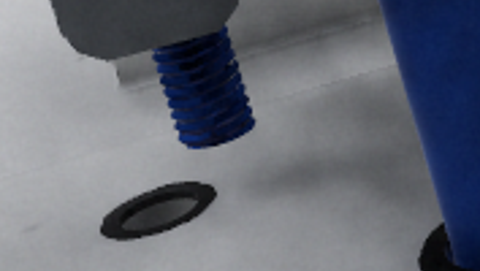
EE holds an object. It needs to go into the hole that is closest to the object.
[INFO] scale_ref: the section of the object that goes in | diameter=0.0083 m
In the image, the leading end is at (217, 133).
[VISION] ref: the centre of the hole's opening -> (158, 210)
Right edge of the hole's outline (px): (198, 196)
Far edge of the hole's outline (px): (153, 196)
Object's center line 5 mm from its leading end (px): (203, 88)
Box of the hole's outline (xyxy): [117, 190, 198, 230]
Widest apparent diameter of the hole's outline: 85 px
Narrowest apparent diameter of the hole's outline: 30 px
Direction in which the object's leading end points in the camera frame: [0.28, 0.88, 0.39]
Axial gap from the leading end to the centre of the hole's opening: 6.4 mm
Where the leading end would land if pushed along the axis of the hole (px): (236, 188)
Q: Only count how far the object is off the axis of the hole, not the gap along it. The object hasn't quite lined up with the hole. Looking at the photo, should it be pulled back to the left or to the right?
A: It should be pulled back to the left.
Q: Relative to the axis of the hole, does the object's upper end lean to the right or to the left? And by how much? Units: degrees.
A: Right, 1°
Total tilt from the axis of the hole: 1°
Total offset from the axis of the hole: 8.5 mm
